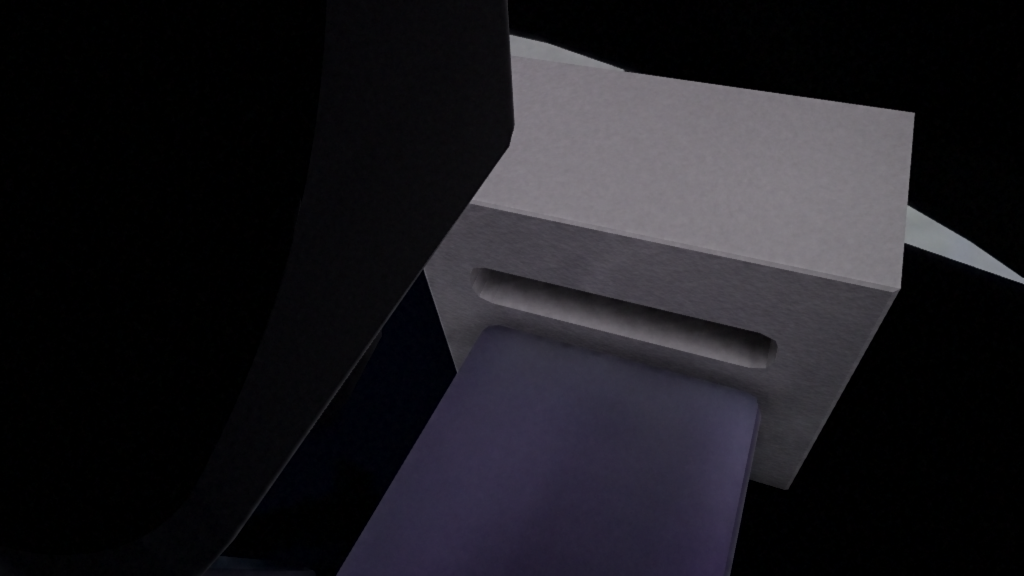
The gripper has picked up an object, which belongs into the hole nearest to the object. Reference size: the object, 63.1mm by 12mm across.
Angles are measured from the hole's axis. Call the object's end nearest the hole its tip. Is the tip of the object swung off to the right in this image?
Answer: Yes.

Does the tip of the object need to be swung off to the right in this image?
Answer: No.

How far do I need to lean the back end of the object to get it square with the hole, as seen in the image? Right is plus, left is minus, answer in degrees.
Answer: 3°

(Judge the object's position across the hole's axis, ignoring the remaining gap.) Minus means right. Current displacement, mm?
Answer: -3.8 mm

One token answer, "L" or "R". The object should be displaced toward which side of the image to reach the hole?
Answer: L

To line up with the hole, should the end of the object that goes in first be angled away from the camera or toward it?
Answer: toward

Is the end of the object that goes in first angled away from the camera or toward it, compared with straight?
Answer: away

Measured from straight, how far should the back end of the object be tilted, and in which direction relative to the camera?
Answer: 10°, away from the camera

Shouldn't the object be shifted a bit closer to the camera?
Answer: Yes
